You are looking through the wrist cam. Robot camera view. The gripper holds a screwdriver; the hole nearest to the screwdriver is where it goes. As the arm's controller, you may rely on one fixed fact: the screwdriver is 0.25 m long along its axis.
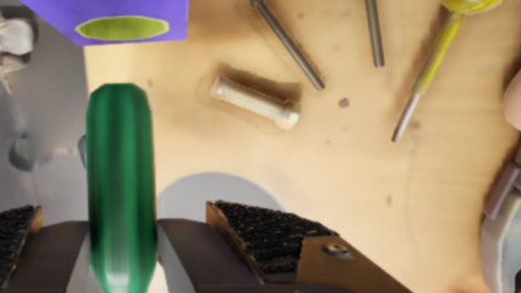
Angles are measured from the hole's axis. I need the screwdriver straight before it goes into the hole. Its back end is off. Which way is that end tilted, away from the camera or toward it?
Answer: Away from the camera.

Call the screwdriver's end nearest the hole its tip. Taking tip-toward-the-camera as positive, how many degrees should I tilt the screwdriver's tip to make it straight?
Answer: -8 degrees

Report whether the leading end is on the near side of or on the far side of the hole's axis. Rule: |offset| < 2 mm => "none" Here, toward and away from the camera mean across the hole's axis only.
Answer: Far side

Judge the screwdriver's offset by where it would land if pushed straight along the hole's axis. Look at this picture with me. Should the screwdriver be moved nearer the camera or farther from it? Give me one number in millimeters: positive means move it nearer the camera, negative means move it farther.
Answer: +7.4 mm

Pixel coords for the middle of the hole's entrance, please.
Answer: (122, 29)

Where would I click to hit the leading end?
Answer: (118, 83)

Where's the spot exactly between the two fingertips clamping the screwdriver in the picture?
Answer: (124, 231)

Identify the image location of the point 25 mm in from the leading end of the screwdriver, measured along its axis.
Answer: (120, 155)

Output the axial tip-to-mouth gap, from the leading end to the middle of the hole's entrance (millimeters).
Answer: 16.3

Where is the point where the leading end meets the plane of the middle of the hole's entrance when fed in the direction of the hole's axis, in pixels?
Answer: (117, 35)

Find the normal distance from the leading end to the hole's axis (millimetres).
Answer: 7.6
